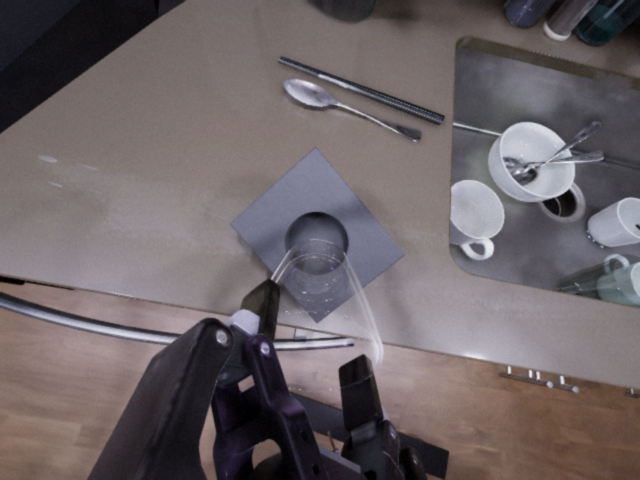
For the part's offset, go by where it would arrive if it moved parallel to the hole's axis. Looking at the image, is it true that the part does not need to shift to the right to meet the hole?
Yes
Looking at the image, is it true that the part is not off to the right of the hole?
No
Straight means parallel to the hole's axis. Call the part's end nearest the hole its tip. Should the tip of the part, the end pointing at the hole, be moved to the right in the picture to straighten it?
Yes
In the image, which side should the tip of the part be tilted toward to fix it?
Right
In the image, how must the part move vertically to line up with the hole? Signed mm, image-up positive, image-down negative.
+9.4 mm
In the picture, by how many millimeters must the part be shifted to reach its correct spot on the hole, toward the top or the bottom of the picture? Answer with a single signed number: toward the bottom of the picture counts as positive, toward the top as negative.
-9.4 mm
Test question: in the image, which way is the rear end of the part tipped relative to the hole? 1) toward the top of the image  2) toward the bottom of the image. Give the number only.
2
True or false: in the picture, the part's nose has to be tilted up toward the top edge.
False
